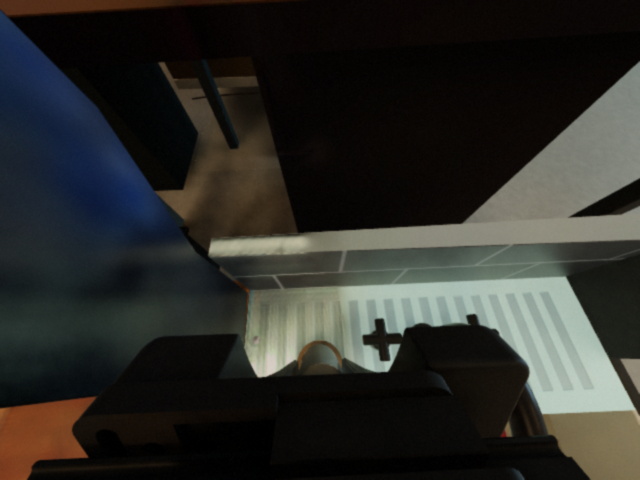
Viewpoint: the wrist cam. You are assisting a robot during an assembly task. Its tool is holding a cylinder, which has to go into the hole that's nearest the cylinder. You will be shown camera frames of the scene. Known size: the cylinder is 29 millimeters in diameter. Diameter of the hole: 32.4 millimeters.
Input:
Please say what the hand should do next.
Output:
Swing the cylinder's tail end 7.2° up in the image, pivoting on its leading end. Move the cylinder 2.5 mm down in the image. Then push it straight in.
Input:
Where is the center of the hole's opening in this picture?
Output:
(319, 365)
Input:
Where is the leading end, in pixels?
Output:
(319, 362)
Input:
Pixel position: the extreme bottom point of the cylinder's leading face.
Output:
(319, 382)
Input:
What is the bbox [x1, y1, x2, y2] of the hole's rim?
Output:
[300, 344, 338, 387]
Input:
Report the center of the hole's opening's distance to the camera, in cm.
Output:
22.6 cm
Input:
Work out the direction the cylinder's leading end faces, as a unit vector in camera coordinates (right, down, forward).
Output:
[-0.01, 0.32, 0.95]
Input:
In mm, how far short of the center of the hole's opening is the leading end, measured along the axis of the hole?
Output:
Unclear when looking along the axis: about 0 to 9 mm. A look from the side would help.
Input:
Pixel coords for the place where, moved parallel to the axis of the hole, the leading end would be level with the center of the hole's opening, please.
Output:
(319, 362)
